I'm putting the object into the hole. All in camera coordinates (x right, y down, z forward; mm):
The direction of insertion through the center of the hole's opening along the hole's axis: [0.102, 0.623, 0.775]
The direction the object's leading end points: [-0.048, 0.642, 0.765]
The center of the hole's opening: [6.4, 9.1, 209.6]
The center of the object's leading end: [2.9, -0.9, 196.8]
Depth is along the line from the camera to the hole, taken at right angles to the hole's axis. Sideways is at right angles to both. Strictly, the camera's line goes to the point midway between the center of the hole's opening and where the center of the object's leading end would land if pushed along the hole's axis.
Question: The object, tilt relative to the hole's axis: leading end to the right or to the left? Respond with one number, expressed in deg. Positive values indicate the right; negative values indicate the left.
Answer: -9
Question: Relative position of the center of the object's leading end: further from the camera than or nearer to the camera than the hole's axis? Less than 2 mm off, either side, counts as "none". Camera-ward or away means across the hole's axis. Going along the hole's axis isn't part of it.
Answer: none
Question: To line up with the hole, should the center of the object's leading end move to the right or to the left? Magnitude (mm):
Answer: Right, 1.8 mm
